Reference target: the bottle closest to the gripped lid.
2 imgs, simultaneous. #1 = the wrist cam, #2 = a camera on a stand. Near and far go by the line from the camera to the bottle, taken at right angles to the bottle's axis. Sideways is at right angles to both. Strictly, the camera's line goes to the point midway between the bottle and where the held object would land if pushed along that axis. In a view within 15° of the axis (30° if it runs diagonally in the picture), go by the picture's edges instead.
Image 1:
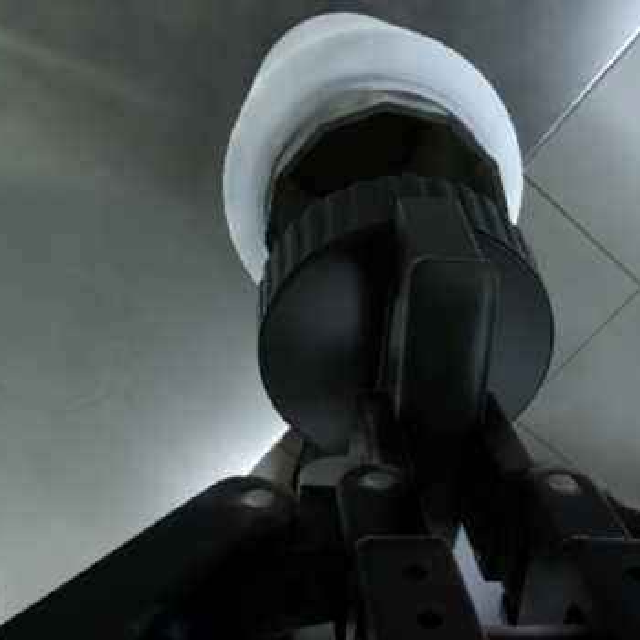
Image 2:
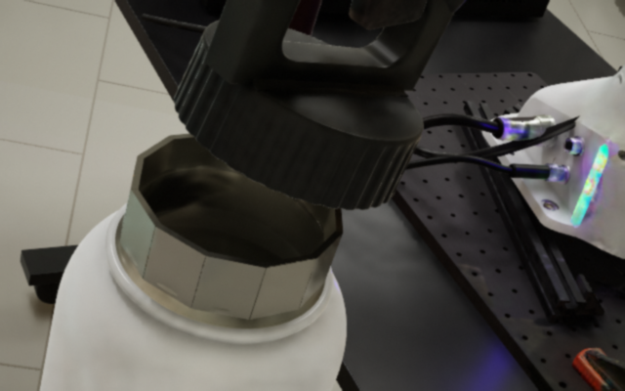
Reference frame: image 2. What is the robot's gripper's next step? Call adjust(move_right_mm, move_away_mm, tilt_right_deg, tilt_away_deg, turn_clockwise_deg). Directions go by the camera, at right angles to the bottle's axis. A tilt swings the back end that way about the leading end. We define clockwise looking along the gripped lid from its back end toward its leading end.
adjust(-8.4, -12.4, -7, -9, 0)

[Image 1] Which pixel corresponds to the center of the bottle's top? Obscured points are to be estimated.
(387, 234)

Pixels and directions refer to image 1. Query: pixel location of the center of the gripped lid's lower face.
(396, 308)

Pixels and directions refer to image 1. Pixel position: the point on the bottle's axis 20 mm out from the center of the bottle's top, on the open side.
(396, 257)

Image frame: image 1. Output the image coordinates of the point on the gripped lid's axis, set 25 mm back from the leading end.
(407, 366)

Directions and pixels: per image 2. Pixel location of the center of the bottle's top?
(240, 193)

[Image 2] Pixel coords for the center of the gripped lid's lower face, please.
(286, 142)

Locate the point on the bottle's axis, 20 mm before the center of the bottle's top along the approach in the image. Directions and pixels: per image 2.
(256, 136)

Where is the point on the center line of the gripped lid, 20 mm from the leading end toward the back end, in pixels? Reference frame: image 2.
(314, 82)

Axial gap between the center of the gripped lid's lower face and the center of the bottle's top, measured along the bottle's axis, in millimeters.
13.3 mm

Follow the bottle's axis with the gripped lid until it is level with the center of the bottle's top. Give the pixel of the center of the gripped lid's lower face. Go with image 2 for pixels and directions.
(275, 179)

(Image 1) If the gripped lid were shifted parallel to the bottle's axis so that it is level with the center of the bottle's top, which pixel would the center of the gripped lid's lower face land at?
(391, 291)

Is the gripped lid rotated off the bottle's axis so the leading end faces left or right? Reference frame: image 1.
right

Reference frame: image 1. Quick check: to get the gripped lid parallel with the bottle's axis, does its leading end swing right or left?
left

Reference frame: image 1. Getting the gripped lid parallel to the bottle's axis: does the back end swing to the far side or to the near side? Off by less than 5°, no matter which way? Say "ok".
near side

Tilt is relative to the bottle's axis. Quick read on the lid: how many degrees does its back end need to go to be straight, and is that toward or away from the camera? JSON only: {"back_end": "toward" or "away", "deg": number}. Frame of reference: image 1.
{"back_end": "toward", "deg": 11}
